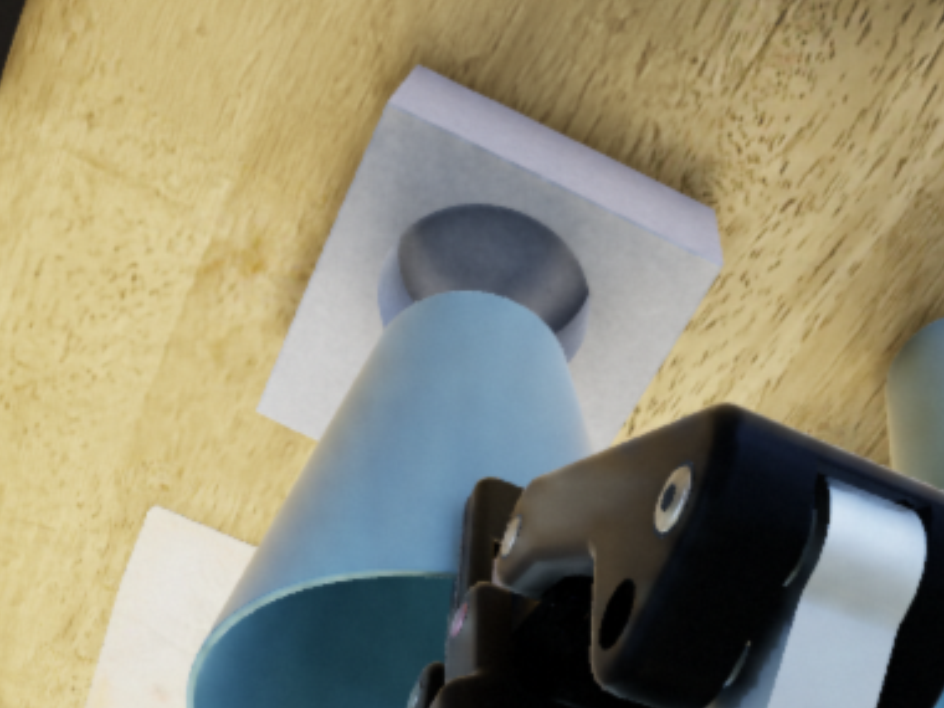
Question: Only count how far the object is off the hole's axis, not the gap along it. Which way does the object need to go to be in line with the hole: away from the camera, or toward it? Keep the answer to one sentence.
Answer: It needs to go toward the camera.
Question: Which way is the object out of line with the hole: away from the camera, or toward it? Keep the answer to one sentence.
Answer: It is out of line away from the camera.
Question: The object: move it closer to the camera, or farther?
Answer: Closer
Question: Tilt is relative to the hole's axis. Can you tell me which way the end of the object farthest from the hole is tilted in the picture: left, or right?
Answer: Right
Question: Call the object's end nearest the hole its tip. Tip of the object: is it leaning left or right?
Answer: Left.
